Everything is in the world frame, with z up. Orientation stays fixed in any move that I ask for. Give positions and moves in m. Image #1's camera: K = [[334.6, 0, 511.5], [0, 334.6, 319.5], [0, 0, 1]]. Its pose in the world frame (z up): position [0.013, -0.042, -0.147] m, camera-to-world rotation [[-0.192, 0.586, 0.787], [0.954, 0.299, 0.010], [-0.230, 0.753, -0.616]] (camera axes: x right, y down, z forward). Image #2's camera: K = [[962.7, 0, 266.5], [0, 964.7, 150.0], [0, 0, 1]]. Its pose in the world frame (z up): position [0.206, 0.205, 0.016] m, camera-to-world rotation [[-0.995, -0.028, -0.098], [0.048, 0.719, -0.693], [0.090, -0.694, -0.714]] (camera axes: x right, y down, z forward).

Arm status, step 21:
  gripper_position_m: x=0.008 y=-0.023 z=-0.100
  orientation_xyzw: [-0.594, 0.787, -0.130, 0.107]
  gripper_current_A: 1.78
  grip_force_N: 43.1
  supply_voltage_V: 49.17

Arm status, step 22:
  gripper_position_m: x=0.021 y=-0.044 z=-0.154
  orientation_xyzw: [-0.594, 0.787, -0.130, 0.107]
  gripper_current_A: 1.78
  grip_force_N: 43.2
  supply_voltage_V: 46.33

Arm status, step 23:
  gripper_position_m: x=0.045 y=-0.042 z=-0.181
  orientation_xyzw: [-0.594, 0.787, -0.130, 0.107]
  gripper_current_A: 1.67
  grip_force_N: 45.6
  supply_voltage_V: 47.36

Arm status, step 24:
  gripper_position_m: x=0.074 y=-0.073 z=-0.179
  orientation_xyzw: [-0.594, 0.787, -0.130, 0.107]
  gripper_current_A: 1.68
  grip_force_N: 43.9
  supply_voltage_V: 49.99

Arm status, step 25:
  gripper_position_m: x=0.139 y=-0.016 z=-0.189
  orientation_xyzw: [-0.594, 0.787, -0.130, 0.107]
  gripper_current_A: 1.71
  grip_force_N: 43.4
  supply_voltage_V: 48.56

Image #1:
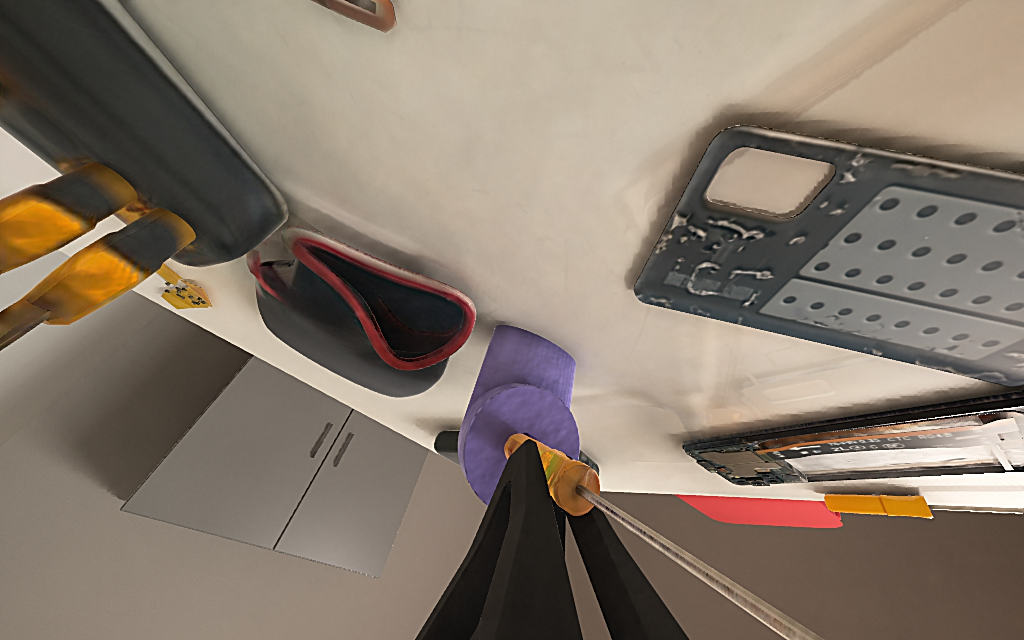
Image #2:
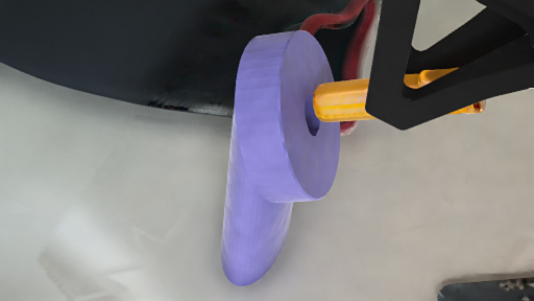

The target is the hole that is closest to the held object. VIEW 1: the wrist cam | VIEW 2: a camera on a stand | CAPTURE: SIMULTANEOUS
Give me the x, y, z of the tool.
x=0.139 y=-0.016 z=-0.189

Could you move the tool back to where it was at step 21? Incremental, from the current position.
x=-0.131 y=-0.007 z=0.089

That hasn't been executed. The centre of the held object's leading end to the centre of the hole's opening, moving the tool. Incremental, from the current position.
x=0.002 y=0.004 z=-0.001
